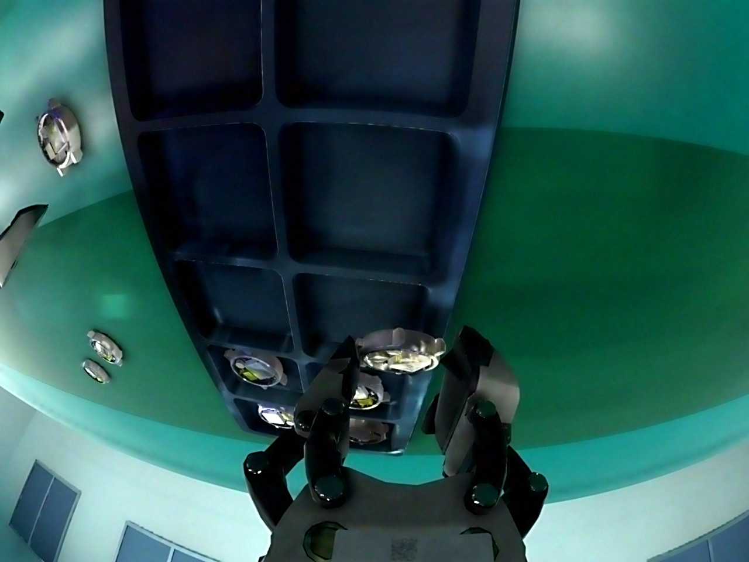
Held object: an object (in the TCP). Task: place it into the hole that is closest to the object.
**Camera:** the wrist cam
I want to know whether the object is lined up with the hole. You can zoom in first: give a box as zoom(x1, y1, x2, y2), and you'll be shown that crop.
zoom(240, 120, 600, 480)
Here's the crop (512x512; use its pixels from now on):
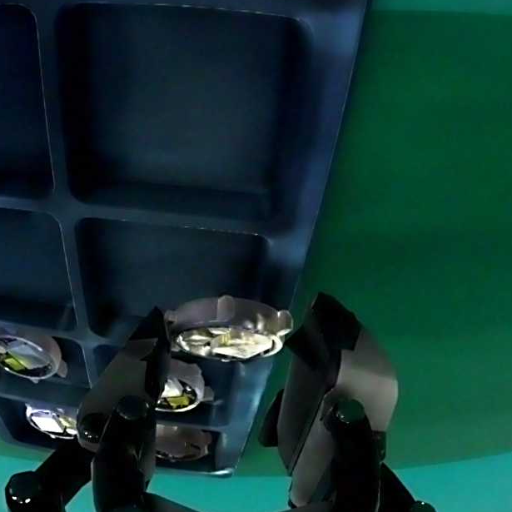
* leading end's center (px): [228, 316]
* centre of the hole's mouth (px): [169, 294]
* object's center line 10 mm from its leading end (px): [226, 345]
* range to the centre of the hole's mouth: 16.7 cm
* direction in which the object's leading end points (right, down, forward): [0.09, -0.85, 0.53]
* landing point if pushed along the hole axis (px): [229, 295]
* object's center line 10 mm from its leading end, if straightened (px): [226, 340]

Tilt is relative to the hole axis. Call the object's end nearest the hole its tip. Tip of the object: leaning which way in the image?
Left

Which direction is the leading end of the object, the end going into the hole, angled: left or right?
left

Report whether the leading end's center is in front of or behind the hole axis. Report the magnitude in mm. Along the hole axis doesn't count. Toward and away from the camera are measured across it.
in front, 3.2 mm

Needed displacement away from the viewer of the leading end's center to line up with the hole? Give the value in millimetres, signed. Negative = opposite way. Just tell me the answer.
3.2

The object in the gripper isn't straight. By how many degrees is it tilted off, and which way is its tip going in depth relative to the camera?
18°, tip toward the camera

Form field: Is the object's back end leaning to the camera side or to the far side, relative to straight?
The back end leans 18° to the far side.
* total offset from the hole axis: 20.9 mm
